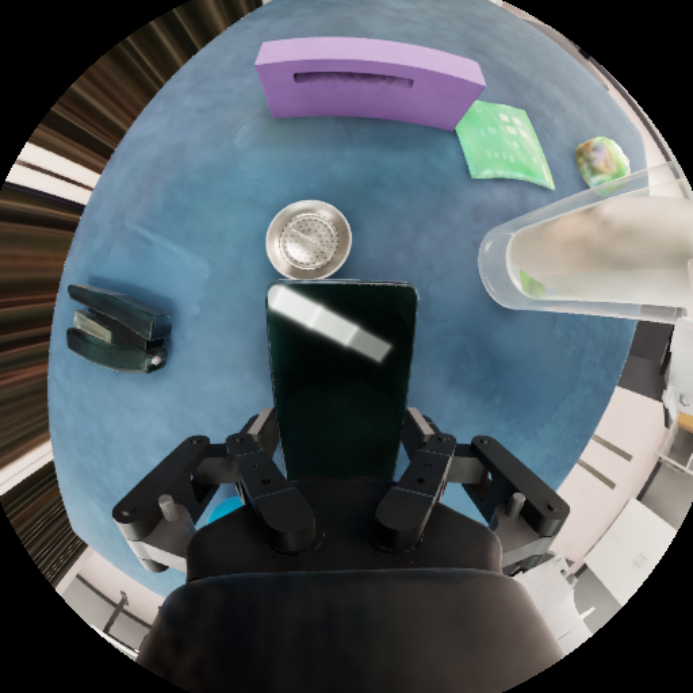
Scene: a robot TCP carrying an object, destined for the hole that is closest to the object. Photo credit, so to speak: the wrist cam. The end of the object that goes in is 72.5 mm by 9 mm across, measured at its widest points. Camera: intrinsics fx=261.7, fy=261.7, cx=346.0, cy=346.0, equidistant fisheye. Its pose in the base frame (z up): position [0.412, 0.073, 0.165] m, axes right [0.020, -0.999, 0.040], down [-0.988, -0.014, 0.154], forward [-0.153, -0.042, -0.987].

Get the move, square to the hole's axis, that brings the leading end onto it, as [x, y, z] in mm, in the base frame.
[0.0, -3.8, 0.1]

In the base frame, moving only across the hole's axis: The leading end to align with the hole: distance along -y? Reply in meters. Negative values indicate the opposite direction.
+0.004

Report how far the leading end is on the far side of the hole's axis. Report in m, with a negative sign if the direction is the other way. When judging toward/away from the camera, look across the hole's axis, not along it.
0.000

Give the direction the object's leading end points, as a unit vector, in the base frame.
[0.98, 0.01, 0.18]

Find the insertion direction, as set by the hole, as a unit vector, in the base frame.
[1.00, 0.00, 0.00]

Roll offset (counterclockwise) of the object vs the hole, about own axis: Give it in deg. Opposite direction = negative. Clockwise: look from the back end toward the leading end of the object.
+1

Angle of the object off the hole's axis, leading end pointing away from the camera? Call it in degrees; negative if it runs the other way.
-10

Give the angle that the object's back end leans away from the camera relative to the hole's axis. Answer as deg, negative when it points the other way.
+10

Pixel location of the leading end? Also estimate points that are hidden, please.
[342, 279]

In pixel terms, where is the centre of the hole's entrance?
[354, 77]

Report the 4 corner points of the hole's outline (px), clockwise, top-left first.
[293, 73], [414, 79], [411, 89], [294, 83]

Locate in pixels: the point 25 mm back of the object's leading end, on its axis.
[341, 331]

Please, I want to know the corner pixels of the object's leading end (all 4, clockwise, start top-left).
[269, 280], [273, 279], [410, 281], [414, 282]

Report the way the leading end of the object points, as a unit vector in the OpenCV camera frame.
[0.02, -0.95, -0.33]

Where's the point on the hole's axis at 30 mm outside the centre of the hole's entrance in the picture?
[353, 107]

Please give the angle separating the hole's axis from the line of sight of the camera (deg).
40

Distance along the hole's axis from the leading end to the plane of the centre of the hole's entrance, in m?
0.133 m

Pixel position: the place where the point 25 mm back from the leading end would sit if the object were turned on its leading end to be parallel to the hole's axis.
[341, 332]

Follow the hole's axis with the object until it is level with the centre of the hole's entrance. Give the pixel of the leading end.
[347, 77]
